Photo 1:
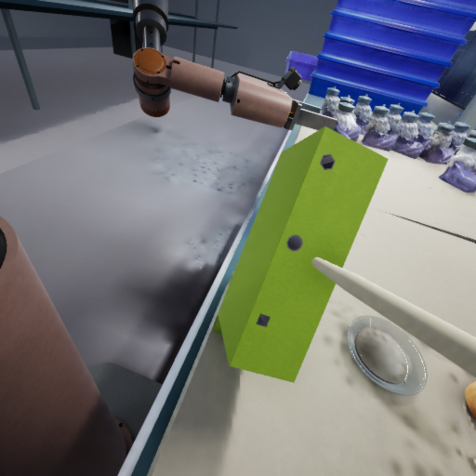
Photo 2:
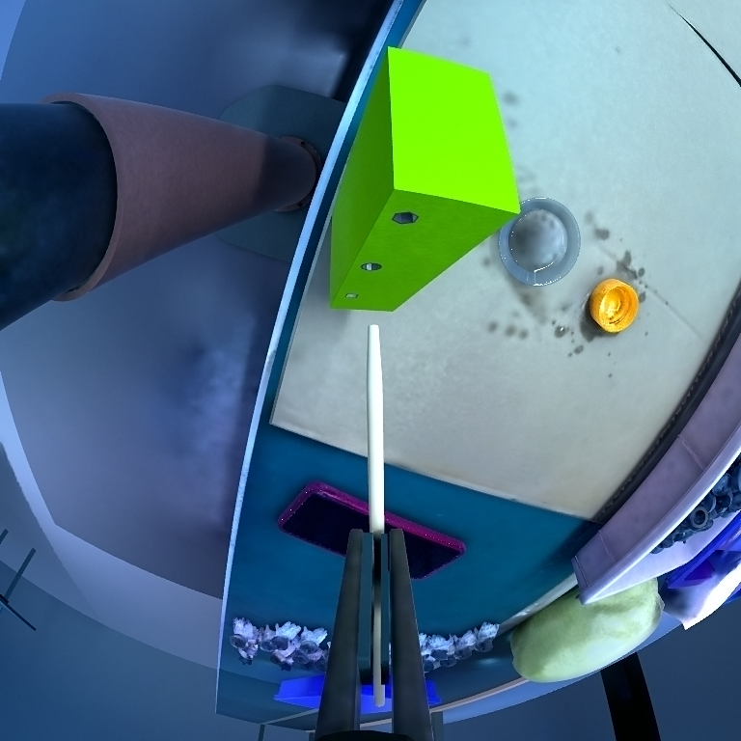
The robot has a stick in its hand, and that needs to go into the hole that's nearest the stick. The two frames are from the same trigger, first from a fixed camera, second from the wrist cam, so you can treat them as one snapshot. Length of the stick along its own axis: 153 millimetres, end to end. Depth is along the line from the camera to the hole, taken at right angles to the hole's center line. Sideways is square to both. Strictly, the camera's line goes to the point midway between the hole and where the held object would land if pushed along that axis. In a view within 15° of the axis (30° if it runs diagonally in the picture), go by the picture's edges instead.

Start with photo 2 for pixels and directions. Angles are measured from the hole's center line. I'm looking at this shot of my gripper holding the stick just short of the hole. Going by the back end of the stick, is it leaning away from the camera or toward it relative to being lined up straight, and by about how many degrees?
Away from the camera, 3°
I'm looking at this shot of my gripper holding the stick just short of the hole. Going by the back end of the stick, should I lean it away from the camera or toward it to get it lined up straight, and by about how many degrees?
Toward the camera, 3°
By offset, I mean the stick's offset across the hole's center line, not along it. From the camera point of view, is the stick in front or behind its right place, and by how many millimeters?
Behind, 3 mm
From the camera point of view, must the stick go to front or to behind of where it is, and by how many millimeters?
To front, 3 mm
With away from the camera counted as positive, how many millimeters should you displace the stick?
-3 mm
